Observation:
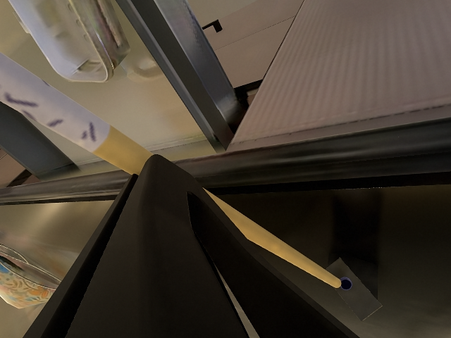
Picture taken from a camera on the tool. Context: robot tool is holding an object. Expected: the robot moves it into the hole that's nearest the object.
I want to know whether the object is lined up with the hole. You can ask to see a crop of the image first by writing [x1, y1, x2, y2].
[290, 230, 390, 330]
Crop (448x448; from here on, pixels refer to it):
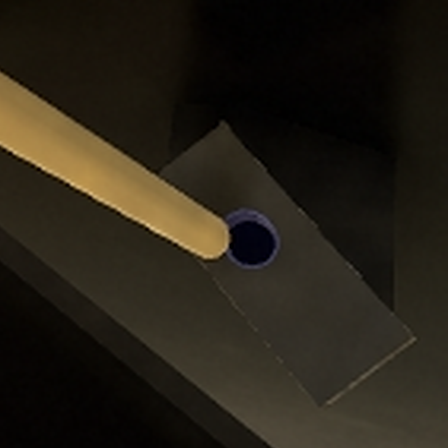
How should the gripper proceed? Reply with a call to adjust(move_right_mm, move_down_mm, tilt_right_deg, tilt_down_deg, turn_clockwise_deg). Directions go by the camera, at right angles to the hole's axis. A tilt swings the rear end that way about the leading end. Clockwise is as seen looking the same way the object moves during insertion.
adjust(4.3, 0.0, 16, 10, 0)
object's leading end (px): (211, 237)
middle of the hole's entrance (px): (248, 238)
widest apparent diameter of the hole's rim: 58 px
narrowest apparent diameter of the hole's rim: 49 px
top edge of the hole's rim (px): (244, 212)
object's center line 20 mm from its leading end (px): (146, 198)
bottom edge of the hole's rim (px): (253, 265)
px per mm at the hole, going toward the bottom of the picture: 8.5
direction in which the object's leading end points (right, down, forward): [0.62, 0.48, 0.61]
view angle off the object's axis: 23 degrees
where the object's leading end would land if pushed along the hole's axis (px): (212, 239)
